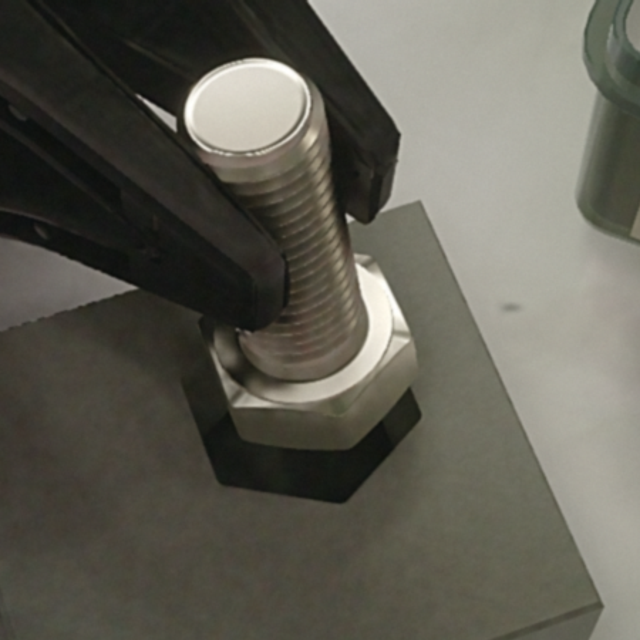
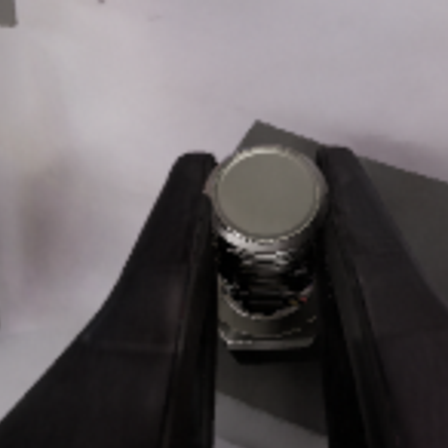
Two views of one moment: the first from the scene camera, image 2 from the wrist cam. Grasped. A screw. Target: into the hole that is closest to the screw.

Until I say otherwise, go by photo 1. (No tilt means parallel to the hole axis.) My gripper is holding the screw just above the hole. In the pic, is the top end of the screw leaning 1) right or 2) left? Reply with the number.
2

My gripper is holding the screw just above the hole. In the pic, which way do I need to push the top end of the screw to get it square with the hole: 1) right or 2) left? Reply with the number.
1

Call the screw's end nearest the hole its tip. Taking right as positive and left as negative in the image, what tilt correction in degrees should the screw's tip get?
-9°

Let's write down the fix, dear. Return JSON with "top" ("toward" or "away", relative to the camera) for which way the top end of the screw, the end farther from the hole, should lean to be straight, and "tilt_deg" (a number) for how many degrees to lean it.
{"top": "toward", "tilt_deg": 7}

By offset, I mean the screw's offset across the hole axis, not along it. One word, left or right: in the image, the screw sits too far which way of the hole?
right

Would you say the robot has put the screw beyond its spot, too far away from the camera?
Yes

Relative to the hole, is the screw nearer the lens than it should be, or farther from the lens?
Farther

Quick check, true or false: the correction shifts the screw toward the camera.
True
